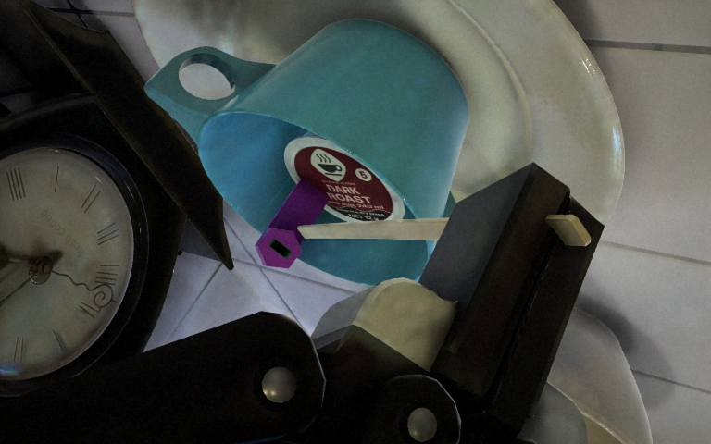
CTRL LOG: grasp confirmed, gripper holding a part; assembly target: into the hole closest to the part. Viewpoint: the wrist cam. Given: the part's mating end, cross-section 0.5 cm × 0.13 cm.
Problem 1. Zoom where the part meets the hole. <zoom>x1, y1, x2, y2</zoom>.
<zoom>250, 170, 350, 270</zoom>
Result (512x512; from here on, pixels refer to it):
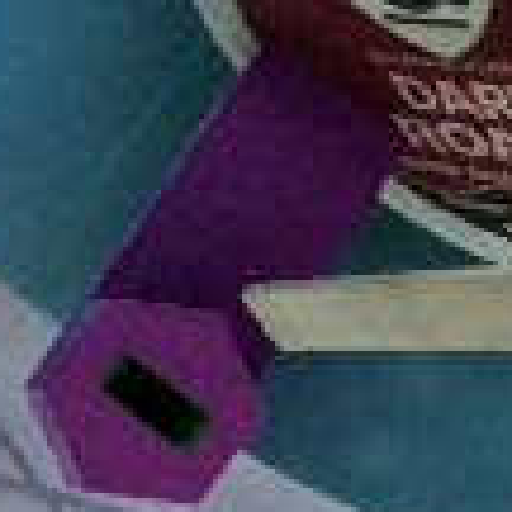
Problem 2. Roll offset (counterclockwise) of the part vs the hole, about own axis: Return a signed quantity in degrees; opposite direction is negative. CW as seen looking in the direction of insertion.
-16
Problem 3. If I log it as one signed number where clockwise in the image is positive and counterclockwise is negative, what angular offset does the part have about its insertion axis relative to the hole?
16°
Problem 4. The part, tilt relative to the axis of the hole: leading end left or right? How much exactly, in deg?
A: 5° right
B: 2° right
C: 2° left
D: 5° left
D
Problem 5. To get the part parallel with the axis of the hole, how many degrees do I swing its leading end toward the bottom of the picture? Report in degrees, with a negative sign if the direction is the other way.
0
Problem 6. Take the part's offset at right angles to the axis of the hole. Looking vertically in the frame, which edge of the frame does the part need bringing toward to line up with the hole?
The bottom edge
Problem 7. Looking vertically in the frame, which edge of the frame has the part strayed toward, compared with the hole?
The top edge
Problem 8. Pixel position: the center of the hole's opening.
(155, 402)
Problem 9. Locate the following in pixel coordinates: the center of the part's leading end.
(266, 316)
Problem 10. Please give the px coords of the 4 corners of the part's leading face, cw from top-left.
(237, 293), (252, 282), (294, 340), (279, 351)
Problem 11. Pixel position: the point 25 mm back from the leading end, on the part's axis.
(353, 316)
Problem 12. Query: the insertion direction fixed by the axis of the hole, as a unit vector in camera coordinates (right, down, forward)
[-0.20, 0.02, 0.98]
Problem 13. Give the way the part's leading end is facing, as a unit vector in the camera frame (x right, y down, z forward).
[-0.28, 0.01, 0.96]
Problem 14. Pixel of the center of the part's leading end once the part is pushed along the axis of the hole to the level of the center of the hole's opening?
(265, 316)
